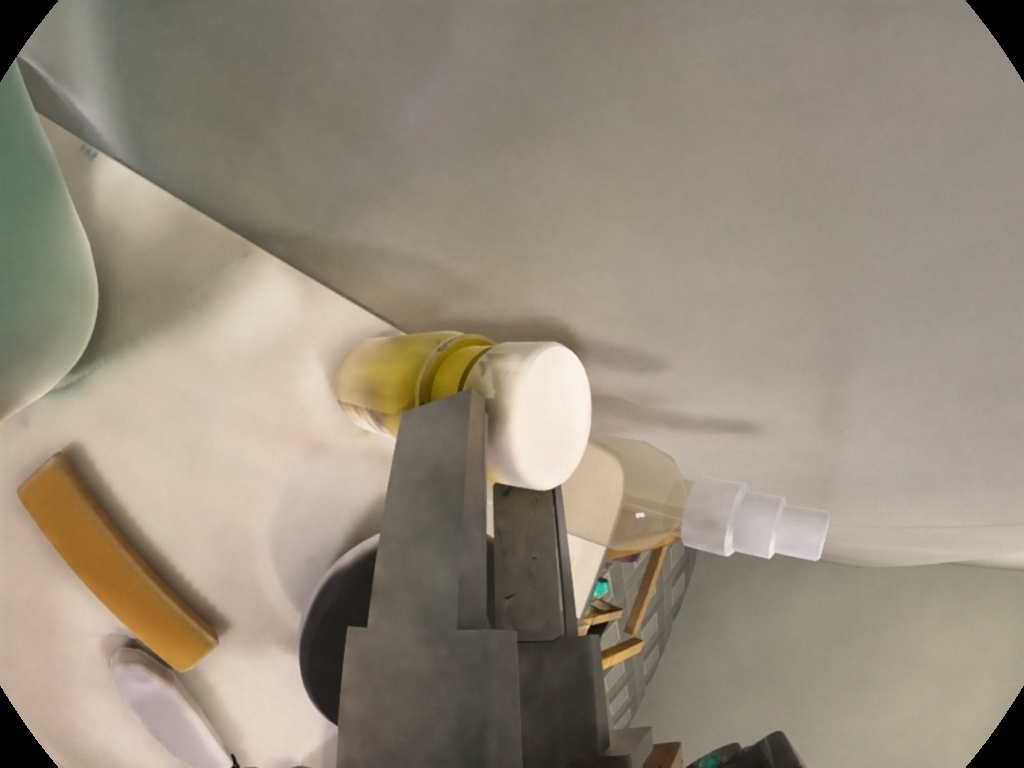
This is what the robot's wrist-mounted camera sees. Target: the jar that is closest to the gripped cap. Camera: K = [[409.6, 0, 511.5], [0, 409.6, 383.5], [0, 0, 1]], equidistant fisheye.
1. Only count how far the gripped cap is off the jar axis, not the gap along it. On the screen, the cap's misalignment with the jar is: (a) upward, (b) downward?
(b) downward

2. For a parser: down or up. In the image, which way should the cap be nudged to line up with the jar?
up

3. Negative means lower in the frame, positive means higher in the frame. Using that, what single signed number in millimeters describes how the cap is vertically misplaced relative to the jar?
-2.8 mm

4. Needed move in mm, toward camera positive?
-2.4 mm

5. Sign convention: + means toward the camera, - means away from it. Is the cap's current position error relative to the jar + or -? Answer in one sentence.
The error is +.

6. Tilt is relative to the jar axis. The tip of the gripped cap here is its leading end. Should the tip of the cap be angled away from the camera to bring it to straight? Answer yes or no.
yes

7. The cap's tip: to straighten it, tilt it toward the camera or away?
Away, by 9°.

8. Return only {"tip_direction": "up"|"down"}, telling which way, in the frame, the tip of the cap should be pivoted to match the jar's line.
{"tip_direction": "up"}

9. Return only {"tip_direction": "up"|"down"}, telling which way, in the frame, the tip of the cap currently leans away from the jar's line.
{"tip_direction": "down"}
